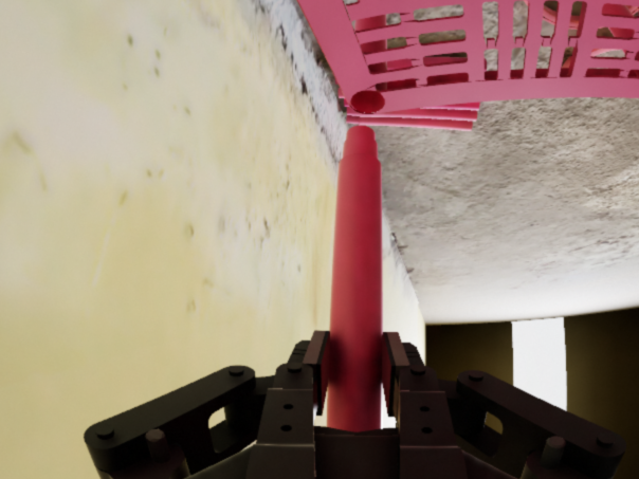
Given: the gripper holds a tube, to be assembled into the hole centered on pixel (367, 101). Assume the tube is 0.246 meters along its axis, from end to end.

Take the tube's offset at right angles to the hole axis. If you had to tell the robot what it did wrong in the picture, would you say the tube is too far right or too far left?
I'd say it's too far left.
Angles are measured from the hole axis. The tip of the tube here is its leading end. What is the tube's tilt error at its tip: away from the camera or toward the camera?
The tip is off by 5° away from the camera.
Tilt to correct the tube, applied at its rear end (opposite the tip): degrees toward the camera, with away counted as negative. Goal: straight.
-5°
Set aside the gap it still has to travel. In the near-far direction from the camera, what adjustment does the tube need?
Move it nearer the camera.
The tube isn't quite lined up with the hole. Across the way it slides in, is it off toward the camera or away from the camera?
away
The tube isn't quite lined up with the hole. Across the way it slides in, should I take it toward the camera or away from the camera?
toward
